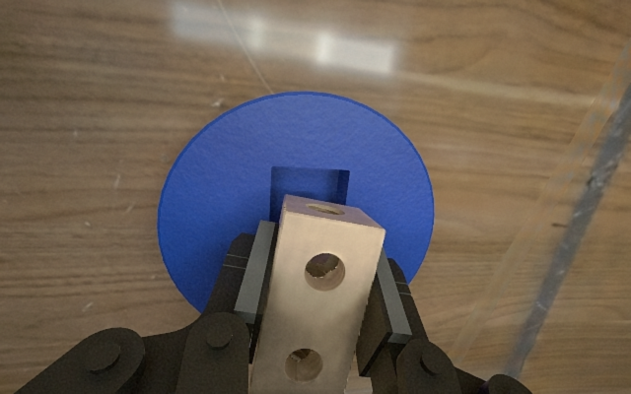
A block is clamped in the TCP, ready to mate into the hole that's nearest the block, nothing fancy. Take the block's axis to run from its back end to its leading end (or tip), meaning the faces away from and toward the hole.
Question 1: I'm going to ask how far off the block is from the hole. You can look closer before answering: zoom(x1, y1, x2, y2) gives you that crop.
zoom(140, 64, 470, 394)
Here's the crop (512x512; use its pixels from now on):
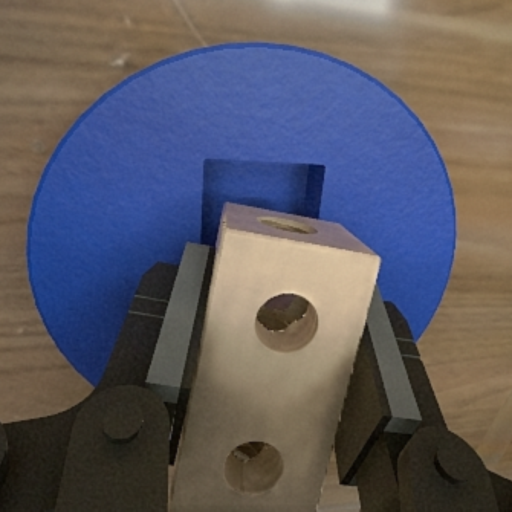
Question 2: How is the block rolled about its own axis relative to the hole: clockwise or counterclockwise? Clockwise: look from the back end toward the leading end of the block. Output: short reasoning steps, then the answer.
Across its leading end, its midline runs from (201, 318) to (313, 335)
Matched to the hole, that would run from (200, 326) to (315, 328)
So it's rolled about 8° clockwise
Answer: Clockwise
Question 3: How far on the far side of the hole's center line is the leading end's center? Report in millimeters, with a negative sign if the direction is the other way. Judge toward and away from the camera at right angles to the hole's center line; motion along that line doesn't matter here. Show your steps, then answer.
Leading end at (258, 327), hole at (256, 270)
Gap along the axis ≈ 16.3 mm
Pushed straight in, it lands at (252, 293)
Its miss has a component of 22.0 px to the far side
Scale that way ≈ 3.04 px/mm
Offset = 22.0 / 3.04 = 7.2 mm
Answer: 7.2
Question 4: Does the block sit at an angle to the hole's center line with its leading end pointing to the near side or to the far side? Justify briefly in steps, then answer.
Leading end at (258, 327)
30 mm back along its center line: (269, 398)
If it were straight, that would be at (276, 421)
The difference has a component of 21.9 px to the near side
At about 4.06 px/mm, that's 21.9 / 4.06 = 5.4 mm
Its back end leans asin(5.4 / 30) = 10° that way, so its leading end points to the far side
Answer: Far side
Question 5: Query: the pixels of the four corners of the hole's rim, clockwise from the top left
(203, 158), (325, 164), (299, 360), (195, 363)
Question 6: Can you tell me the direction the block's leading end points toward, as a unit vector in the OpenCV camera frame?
[-0.10, -0.17, 0.98]
